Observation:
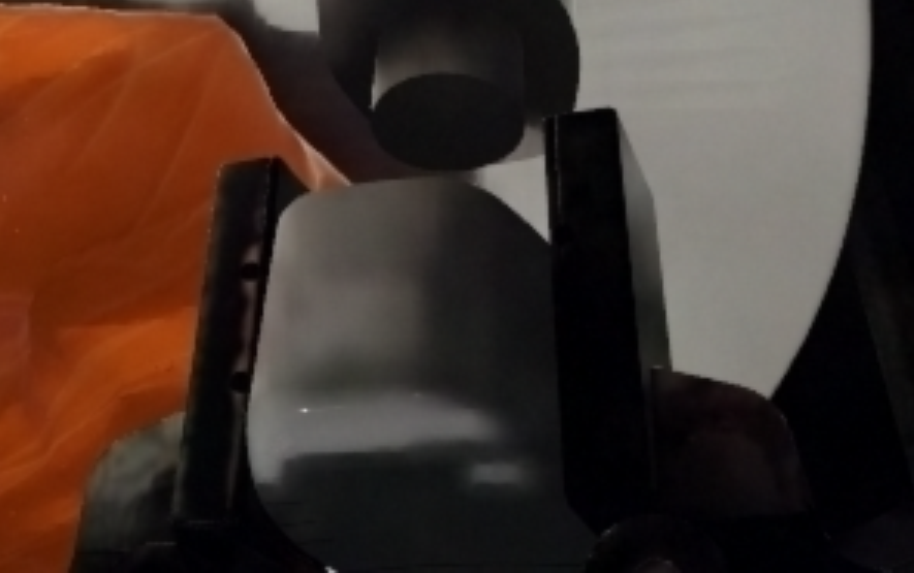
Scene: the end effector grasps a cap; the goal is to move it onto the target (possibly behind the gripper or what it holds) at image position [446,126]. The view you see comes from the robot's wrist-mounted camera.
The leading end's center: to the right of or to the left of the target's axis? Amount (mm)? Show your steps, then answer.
Leading end at (438, 311), target at (446, 126)
Gap along the axis ≈ 23.3 mm
Pushed straight on, it lands at (447, 134)
Its miss has a component of 0.9 px to the right
Scale that way ≈ 8.58 px/mm
Offset = 0.9 / 8.58 = 0.1 mm
Final answer: 0.1 mm right
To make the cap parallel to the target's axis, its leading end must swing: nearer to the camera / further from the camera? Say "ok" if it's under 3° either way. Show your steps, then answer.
If it were straight, the cap would be seen about 59° from end-on
It's seen about 60° from end-on
Its rear end leans 60 - 59 = 1° further from the camera, so its leading end points nearer to the camera
Final answer: ok
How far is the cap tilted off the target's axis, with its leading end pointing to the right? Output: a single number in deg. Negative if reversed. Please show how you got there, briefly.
Leading end at (438, 311)
20 mm back along its center line: (427, 508)
If it were straight, that would be at (428, 507)
The difference has a component of 1.4 px to the left
At about 11.04 px/mm, that's 1.4 / 11.04 = 0.1 mm
Its rear end leans asin(0.1 / 20) = 0° that way
Final answer: 0
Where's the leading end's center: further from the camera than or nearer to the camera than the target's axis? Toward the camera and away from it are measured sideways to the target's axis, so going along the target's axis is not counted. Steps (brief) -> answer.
Leading end at (438, 311), target at (446, 126)
Gap along the axis ≈ 23.3 mm
Pushed straight on, it lands at (447, 134)
Its miss has a component of 8.7 px further from the camera
Scale that way ≈ 5.51 px/mm
Offset = 8.7 / 5.51 = 1.6 mm
Final answer: further
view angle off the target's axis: 50°
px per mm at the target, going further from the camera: 5.6
